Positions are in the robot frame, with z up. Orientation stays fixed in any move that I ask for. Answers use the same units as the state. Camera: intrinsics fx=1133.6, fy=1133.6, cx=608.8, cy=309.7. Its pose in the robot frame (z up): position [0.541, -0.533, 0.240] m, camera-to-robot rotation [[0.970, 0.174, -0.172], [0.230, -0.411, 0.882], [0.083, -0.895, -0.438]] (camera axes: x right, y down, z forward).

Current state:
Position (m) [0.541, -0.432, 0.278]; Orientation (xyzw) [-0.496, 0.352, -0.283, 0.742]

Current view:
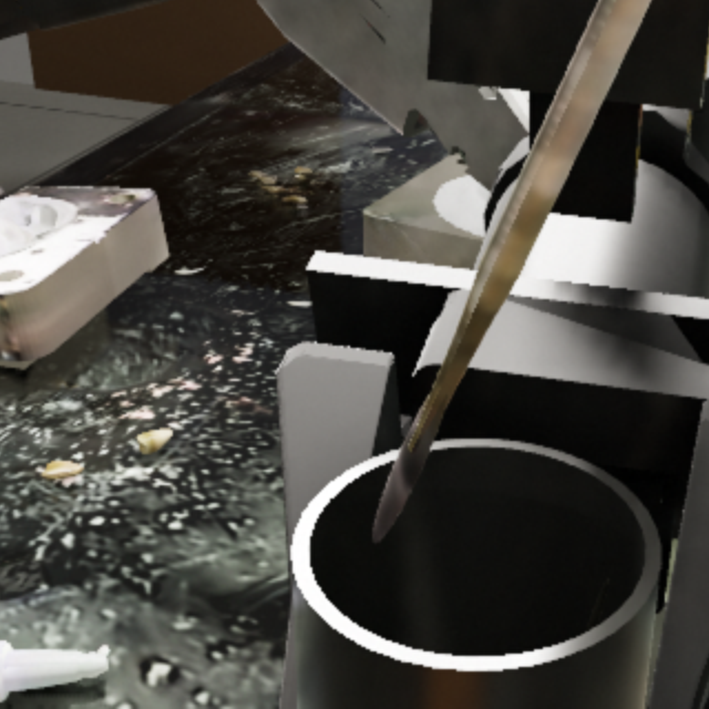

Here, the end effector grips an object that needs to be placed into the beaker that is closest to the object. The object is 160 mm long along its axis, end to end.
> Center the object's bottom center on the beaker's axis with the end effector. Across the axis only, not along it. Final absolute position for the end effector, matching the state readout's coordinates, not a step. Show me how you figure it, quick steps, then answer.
Now at [0.541, -0.432, 0.278]
Move by [0.012, 0.006, 0.000]
x: 0.541 + 0.012 = 0.553
y: -0.432 + 0.006 = -0.426
z: 0.278 + 0.000 = 0.278
So: [0.553, -0.426, 0.278]

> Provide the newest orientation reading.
[-0.496, 0.352, -0.283, 0.742]
